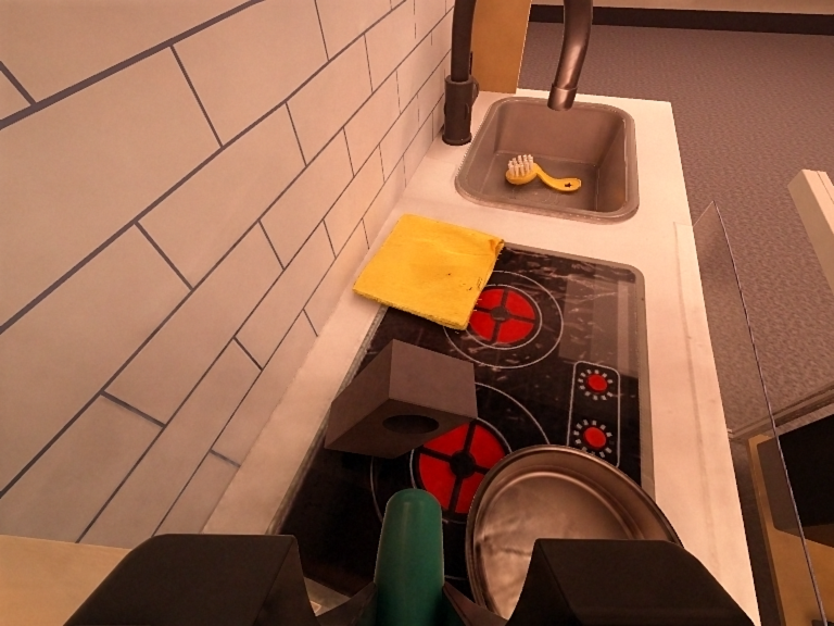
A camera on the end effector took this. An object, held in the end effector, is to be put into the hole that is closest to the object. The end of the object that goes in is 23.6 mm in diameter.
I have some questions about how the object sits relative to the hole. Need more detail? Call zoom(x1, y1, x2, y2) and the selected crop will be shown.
zoom(270, 256, 640, 626)
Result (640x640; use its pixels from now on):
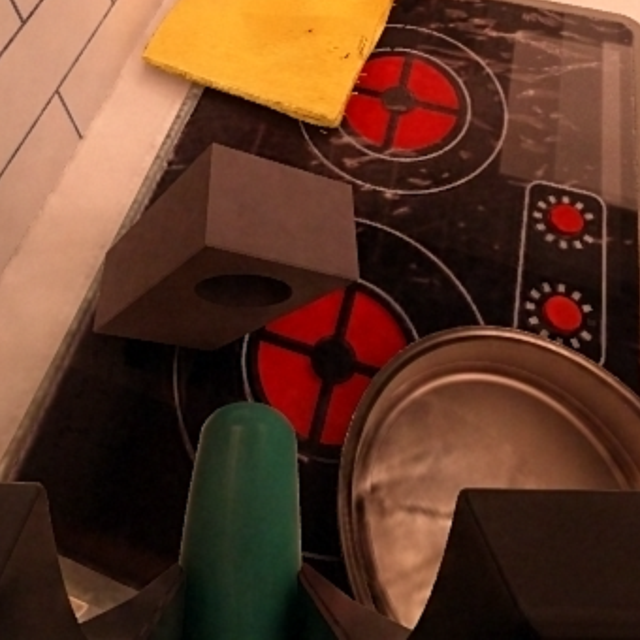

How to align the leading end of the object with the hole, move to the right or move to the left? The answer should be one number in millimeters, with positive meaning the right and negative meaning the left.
-2.2

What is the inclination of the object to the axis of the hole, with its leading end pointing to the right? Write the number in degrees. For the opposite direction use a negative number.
1

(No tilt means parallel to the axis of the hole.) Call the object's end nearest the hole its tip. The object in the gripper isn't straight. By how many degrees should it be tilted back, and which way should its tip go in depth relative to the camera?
5°, tip toward the camera

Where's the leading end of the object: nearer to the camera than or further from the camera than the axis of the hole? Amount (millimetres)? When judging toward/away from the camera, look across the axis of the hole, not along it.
Further, 5.2 mm

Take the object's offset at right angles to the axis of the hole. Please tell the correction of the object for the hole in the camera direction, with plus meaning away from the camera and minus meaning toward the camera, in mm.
-5.2 mm

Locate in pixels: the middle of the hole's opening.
(243, 291)

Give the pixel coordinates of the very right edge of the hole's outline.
(292, 293)

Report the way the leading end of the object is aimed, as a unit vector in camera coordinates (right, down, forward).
[0.03, -0.75, 0.66]

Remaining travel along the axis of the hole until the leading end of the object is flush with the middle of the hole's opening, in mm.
25.8 mm

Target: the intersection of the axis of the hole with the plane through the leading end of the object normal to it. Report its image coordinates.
(239, 400)

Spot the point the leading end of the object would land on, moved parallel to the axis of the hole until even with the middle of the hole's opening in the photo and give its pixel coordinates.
(251, 298)

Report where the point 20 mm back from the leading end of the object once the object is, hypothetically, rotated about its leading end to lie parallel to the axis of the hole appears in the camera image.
(246, 503)
